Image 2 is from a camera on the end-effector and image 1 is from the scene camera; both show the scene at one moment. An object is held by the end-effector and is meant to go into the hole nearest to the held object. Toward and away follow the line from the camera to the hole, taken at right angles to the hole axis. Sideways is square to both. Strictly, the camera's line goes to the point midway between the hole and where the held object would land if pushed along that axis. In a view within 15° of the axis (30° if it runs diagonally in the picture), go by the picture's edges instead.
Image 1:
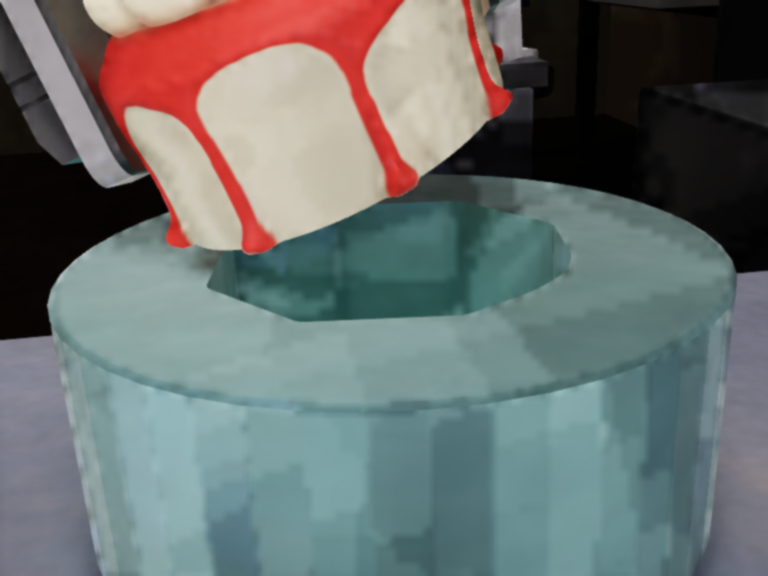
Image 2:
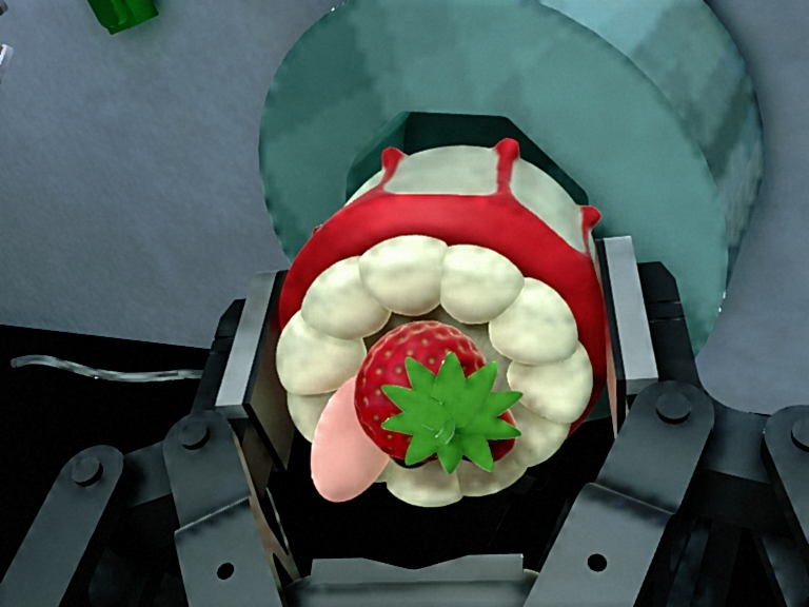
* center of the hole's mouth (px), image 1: (389, 250)
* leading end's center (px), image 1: (342, 149)
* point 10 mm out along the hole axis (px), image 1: (387, 200)
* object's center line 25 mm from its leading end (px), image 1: (281, 21)
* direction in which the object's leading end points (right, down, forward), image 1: [0.39, 0.80, 0.45]
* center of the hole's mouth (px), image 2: (463, 239)
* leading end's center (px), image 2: (456, 283)
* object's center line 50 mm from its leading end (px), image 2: (431, 412)
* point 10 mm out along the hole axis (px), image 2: (446, 260)
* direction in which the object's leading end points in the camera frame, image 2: [0.14, -0.48, 0.87]
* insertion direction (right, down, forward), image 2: [0.46, -0.57, 0.68]
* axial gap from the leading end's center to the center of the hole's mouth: 0.0205 m
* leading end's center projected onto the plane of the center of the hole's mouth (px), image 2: (491, 236)
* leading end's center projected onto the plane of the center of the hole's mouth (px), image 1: (348, 254)
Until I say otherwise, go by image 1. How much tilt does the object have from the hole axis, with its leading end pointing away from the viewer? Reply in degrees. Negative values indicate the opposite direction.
8
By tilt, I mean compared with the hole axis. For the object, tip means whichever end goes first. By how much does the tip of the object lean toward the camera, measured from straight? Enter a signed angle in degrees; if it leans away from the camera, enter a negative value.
-8°
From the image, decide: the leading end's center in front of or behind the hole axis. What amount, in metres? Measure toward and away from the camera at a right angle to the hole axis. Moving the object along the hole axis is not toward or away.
in front, 0.0016 m
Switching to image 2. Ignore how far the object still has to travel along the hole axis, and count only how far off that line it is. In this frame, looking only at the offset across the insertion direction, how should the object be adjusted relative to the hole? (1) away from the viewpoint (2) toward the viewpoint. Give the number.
1
